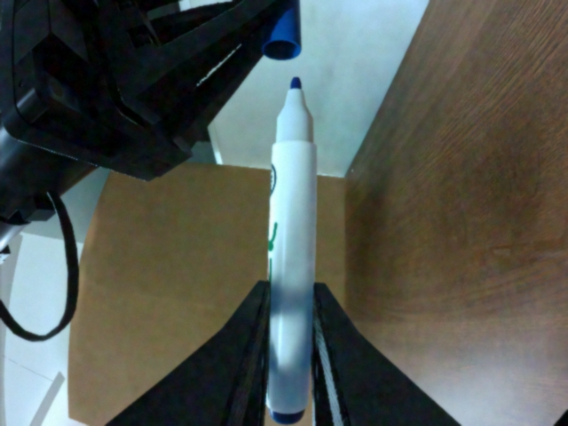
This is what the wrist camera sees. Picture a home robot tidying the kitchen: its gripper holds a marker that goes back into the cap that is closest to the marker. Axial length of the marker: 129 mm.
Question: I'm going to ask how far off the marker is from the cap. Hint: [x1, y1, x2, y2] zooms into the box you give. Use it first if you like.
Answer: [210, 10, 360, 160]
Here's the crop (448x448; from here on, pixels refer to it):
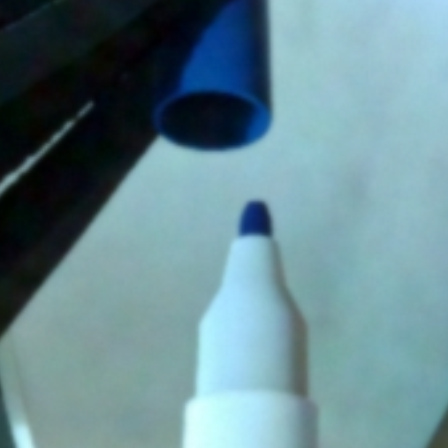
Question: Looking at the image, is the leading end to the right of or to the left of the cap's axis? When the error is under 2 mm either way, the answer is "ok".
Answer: Right
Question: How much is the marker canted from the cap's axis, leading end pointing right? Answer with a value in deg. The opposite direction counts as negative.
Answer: 1
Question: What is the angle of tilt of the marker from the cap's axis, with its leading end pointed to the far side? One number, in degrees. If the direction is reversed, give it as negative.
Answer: 1
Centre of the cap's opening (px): [211, 121]
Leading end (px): [256, 200]
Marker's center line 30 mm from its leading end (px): [251, 428]
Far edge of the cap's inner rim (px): [212, 148]
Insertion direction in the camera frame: [0.02, -1.00, 0.04]
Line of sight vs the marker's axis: 60°
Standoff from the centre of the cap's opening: 11.4 mm
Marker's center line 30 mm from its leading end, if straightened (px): [254, 429]
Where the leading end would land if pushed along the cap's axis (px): [256, 127]
